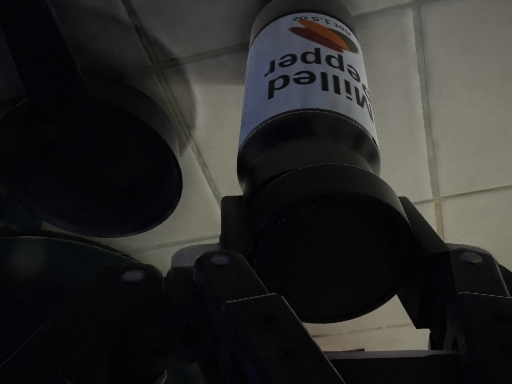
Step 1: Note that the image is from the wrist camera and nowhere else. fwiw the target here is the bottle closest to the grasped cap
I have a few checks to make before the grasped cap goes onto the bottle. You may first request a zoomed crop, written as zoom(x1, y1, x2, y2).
zoom(200, 90, 480, 370)
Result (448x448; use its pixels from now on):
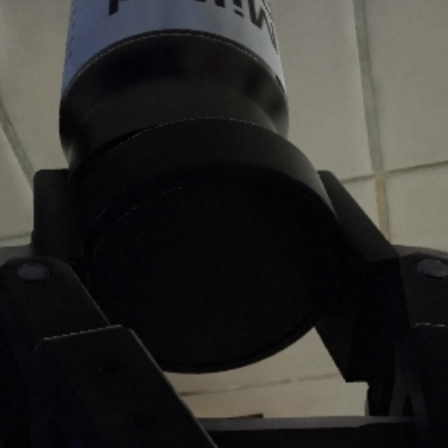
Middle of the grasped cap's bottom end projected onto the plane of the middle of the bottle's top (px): (194, 199)
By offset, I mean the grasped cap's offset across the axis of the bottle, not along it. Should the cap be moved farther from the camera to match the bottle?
Yes
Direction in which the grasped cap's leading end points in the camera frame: [-0.05, -0.57, 0.82]
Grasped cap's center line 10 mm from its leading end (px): (205, 265)
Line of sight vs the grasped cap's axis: 39.7°
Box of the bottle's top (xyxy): [65, 123, 287, 279]
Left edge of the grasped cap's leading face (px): (67, 240)
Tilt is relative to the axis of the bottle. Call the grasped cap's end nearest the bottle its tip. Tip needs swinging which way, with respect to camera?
Toward the camera.
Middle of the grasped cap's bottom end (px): (196, 226)
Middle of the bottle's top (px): (175, 207)
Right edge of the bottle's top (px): (289, 203)
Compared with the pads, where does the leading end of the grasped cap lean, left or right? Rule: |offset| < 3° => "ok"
ok
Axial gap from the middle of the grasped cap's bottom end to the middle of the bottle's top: 6.5 mm
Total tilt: 10.1°
